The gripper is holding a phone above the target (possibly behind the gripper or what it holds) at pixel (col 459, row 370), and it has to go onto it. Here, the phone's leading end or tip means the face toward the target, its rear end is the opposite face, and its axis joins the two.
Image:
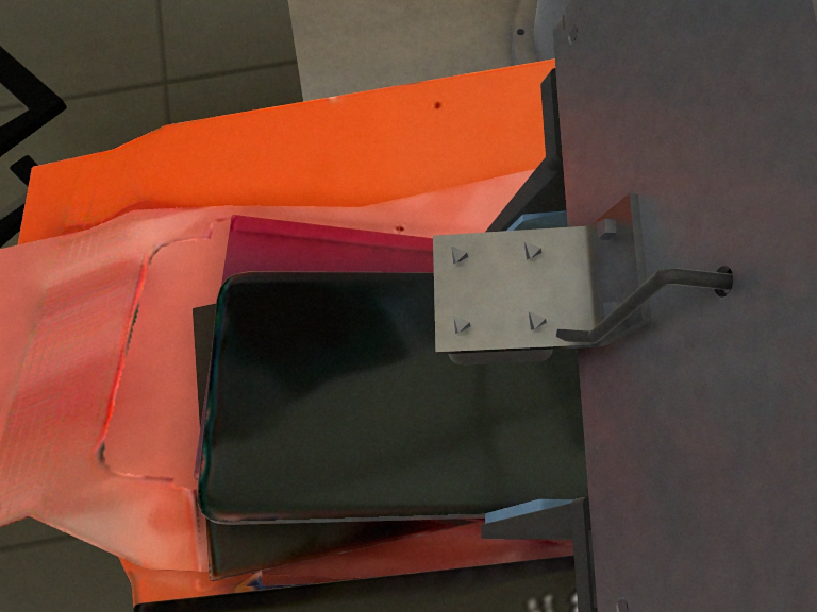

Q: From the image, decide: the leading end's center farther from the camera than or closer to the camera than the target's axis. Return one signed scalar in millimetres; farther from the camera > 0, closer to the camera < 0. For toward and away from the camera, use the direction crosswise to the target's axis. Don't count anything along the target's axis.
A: -9
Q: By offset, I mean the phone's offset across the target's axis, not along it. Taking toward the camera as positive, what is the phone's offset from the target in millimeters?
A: 9 mm
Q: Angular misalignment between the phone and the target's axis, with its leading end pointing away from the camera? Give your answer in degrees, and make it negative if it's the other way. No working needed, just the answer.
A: 2
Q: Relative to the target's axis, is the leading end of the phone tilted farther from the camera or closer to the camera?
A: farther
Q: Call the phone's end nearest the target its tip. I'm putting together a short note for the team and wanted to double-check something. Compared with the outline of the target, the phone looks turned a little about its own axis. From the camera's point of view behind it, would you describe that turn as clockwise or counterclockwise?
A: Counterclockwise
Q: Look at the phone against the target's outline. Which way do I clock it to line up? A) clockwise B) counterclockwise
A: A
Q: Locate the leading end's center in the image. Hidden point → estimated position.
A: [453, 390]
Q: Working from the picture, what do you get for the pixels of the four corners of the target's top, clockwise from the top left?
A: [235, 212], [727, 271], [723, 556], [170, 476]
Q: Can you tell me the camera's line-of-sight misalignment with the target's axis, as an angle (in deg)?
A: 18 deg
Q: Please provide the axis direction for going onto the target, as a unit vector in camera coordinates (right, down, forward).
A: [0.03, 0.37, 0.93]
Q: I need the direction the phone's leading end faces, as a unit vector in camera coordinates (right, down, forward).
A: [0.08, 0.35, 0.93]
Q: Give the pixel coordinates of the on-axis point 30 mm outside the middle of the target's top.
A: [461, 339]
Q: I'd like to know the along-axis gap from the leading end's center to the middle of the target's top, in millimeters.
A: 6 mm
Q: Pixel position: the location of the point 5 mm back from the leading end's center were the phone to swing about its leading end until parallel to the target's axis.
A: [453, 385]
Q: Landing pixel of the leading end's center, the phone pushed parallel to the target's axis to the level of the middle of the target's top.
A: [452, 395]
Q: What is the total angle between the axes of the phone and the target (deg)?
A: 3 deg
